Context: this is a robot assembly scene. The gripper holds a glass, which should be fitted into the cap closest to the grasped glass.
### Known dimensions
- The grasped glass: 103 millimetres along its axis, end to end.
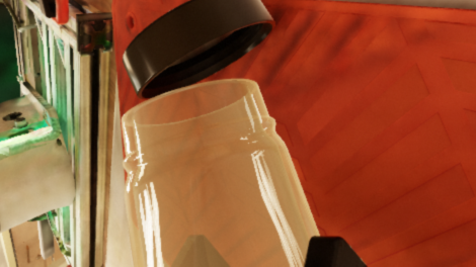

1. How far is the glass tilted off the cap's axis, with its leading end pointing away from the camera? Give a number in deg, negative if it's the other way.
10

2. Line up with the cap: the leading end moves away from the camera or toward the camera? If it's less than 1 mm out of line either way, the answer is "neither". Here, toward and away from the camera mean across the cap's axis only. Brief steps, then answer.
Leading end at (192, 106), cap at (209, 63)
Gap along the axis ≈ 9.3 mm
Pushed straight in, it lands at (179, 81)
Its miss has a component of 1.7 px away from the camera
Scale that way ≈ 0.58 px/mm
Offset = 1.7 / 0.58 = 2.9 mm
So: toward

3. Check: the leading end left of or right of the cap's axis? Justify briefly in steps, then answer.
Leading end at (192, 106), cap at (209, 63)
Gap along the axis ≈ 9.3 mm
Pushed straight in, it lands at (179, 81)
Its miss has a component of 34.1 px left
Scale that way ≈ 3.02 px/mm
Offset = 34.1 / 3.02 = 11.3 mm
So: left

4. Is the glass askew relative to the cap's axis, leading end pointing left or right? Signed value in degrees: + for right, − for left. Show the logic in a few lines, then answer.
Leading end at (192, 106)
30 mm back along its center line: (217, 209)
If it were straight, that would be at (238, 196)
The difference has a component of 22.1 px left
At about 3.51 px/mm, that's 22.1 / 3.51 = 6.3 mm
Its back end leans asin(6.3 / 30) = 12° that way, so its leading end points right
So: 12
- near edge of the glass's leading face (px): (180, 87)
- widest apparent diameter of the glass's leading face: 141 px
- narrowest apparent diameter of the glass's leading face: 34 px
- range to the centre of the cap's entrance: 8.7 cm
